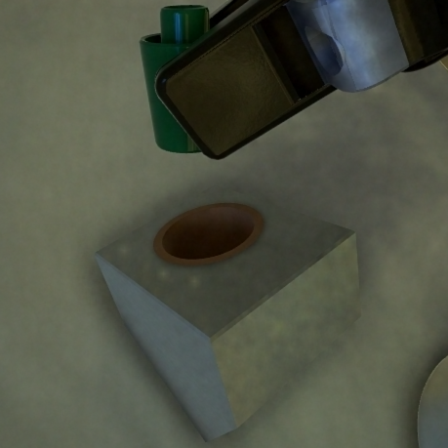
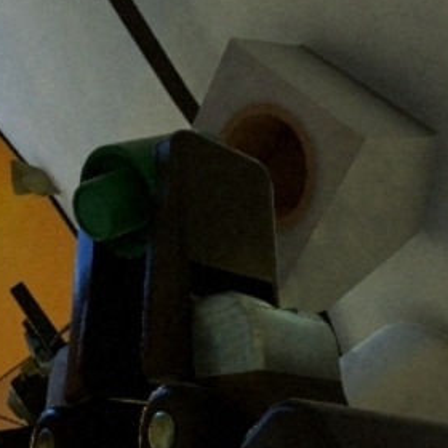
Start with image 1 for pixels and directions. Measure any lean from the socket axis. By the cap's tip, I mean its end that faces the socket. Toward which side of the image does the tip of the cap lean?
Left
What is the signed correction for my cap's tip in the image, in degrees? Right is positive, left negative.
12°
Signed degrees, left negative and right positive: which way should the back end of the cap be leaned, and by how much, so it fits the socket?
-12°
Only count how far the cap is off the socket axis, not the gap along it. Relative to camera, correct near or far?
Near
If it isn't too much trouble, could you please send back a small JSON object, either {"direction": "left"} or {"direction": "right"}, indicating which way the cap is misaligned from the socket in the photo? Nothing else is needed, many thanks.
{"direction": "right"}
